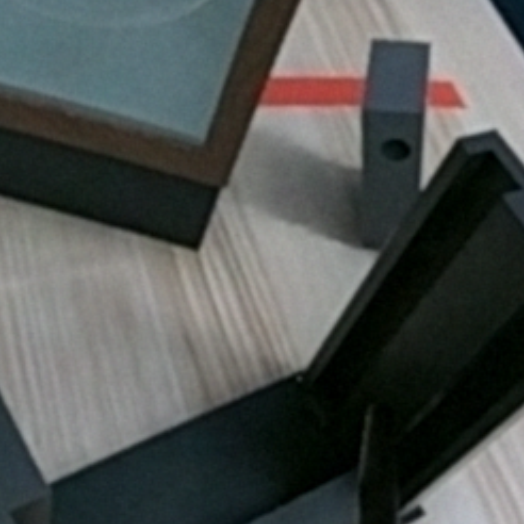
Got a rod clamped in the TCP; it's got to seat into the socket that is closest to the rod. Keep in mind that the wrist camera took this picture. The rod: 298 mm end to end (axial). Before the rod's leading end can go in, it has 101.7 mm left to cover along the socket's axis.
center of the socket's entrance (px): (395, 150)
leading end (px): (380, 406)
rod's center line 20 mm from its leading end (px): (379, 459)
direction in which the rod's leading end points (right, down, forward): [0.04, -0.76, 0.65]
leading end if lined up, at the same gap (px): (368, 395)
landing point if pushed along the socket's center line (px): (405, 162)

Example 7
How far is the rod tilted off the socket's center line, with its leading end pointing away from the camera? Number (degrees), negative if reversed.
13.7

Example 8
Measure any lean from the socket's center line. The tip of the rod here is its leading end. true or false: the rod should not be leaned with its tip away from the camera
true

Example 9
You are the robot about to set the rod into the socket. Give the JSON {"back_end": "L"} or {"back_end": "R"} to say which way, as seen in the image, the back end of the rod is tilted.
{"back_end": "R"}

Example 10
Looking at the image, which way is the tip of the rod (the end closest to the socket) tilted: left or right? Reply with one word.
left

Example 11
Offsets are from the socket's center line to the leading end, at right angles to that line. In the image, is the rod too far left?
No

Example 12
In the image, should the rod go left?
Yes

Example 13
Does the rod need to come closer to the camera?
Yes.
